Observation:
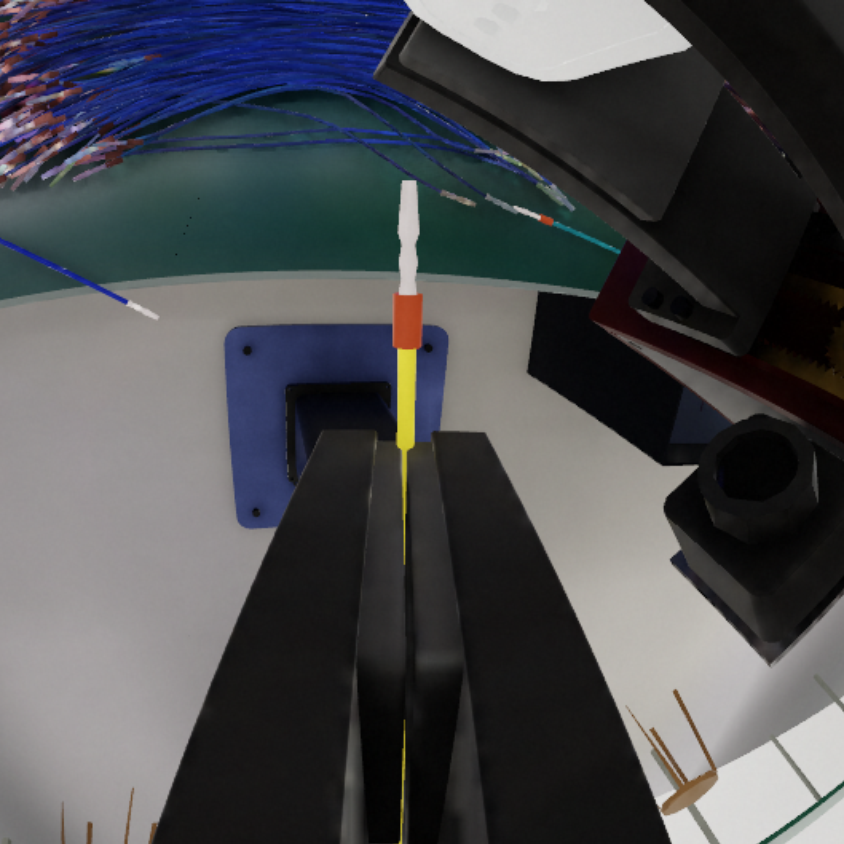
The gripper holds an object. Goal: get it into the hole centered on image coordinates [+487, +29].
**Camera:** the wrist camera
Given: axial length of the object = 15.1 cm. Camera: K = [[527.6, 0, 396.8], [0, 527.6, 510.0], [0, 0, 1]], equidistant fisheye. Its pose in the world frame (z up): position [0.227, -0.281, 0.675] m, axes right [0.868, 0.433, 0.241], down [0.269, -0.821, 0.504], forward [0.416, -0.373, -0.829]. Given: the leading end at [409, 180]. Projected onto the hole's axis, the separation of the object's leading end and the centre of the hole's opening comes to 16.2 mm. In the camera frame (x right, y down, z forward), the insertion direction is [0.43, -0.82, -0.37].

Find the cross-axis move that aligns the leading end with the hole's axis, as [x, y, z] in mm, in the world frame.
[-2.0, 0.0, 6.6]

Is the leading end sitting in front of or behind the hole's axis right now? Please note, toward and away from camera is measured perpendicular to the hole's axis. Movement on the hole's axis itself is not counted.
Behind

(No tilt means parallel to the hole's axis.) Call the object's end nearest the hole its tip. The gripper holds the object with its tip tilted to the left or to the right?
The tip is tilted to the left.

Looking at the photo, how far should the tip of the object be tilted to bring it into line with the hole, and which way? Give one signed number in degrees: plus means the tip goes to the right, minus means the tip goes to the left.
25.5°

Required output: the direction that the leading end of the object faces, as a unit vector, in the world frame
[-0.44, 0.90, -0.01]

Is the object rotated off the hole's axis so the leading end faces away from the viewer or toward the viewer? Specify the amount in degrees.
Toward, 4.6 deg

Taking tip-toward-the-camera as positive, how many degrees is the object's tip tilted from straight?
4.6 degrees

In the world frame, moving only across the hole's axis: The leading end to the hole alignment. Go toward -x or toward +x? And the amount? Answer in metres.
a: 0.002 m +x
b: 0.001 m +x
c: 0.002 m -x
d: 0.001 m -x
c

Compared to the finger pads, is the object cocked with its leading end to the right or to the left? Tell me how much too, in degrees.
0.0 deg
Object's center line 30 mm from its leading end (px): [405, 451]
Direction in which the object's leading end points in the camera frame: [0.01, -0.86, -0.51]
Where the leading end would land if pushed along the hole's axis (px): [478, 57]
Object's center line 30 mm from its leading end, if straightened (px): [289, 436]
